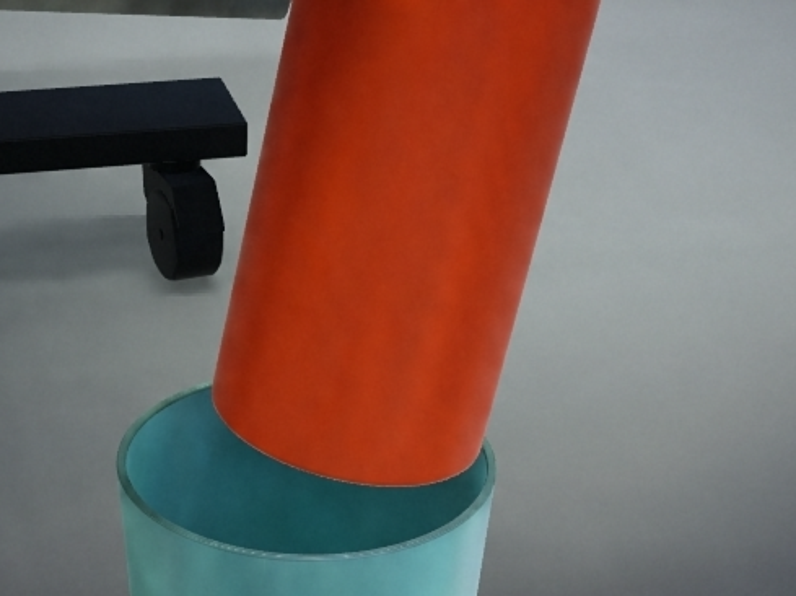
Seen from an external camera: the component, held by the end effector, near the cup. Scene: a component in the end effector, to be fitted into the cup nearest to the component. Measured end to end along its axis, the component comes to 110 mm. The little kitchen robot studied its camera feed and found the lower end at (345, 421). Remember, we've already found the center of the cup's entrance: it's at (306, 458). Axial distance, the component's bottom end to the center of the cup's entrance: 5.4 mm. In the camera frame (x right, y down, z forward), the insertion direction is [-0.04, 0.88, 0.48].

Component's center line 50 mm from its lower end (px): (435, 43)
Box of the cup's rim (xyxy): [127, 374, 486, 554]
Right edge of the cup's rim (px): (487, 463)
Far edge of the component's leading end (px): (345, 363)
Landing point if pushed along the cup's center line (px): (344, 459)
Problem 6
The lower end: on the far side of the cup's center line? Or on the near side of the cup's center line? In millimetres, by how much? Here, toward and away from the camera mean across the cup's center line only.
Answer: Near side, 0.1 mm
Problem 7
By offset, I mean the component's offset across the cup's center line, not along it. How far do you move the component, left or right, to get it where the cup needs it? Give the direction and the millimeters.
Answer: 4.6 mm left
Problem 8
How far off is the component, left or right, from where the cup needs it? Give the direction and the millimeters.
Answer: 4.6 mm right
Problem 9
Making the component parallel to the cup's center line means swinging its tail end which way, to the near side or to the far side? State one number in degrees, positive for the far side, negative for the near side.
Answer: -3
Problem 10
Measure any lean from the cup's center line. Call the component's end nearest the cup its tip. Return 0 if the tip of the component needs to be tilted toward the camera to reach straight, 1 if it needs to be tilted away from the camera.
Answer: 1
